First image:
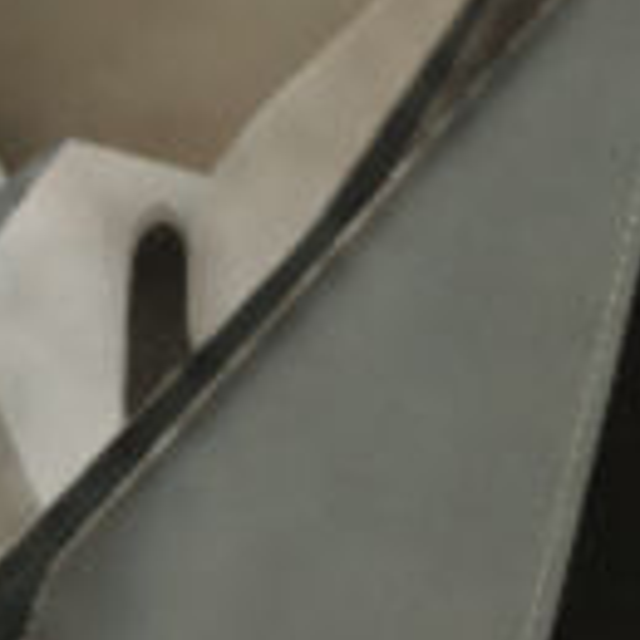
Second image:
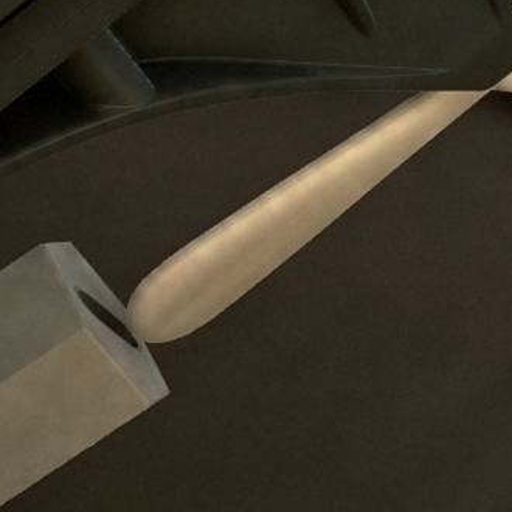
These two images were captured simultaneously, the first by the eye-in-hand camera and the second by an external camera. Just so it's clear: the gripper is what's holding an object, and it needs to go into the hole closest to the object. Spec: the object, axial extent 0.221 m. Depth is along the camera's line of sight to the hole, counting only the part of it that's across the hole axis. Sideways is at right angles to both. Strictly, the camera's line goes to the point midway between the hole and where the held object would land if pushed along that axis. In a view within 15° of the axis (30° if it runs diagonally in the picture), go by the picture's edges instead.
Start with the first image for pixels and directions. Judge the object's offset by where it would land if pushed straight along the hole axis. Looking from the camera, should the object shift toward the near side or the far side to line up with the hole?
Near side

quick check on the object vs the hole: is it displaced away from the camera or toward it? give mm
away from the camera, 4.3 mm
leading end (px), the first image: [199, 303]

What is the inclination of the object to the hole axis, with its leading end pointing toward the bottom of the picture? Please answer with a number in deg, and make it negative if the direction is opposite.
+8

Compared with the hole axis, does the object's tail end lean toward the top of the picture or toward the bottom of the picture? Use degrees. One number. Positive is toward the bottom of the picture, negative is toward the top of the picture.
-8
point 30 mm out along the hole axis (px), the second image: [251, 224]
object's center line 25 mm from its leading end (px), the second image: [246, 248]
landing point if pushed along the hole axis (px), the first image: [188, 310]
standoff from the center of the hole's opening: 1.7 mm
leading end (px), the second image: [131, 332]

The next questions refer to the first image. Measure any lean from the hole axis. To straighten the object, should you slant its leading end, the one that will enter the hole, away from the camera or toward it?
toward
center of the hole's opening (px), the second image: [109, 319]
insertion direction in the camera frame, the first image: [-0.59, 0.43, 0.68]
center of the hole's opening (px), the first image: [160, 345]
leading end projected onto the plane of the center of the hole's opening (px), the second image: [123, 338]

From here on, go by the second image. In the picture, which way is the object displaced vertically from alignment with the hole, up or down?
Down

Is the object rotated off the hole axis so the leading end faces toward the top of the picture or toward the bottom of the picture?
down
